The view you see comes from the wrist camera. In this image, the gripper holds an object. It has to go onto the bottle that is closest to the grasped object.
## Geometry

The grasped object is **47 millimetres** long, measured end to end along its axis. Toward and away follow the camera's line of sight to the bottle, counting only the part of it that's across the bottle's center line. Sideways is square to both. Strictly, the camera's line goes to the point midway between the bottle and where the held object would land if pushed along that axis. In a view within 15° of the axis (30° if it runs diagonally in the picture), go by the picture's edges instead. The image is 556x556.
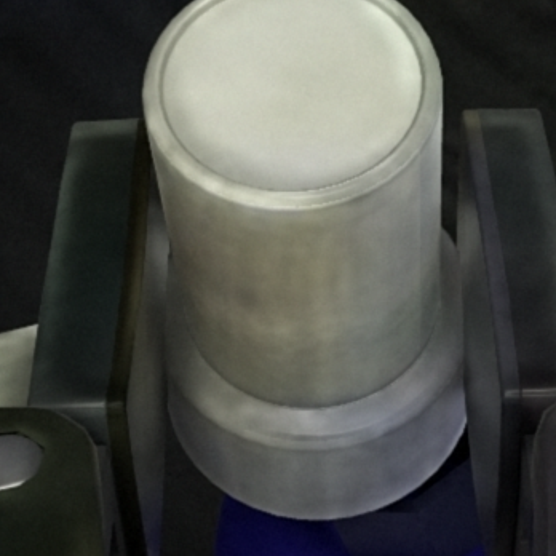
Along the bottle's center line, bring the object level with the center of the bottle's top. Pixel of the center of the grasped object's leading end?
x=337, y=413
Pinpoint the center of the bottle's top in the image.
x=390, y=412
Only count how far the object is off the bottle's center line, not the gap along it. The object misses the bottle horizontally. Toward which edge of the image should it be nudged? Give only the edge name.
right
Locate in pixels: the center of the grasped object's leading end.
x=320, y=380
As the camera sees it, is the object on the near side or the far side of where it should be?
the far side
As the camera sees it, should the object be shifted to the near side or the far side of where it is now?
the near side
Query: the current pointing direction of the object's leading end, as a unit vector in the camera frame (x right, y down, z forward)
[0.00, 0.51, 0.86]
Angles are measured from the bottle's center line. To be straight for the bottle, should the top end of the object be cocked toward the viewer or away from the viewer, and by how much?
Away from the viewer, 12°
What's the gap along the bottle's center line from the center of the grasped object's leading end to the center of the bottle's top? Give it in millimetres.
6.0 mm
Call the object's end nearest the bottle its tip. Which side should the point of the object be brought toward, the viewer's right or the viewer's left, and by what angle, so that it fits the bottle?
The viewer's right, 10°
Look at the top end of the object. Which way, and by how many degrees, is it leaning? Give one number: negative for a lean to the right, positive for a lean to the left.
-10°
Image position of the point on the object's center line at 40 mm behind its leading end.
x=299, y=134
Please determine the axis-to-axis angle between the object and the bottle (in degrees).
15 degrees
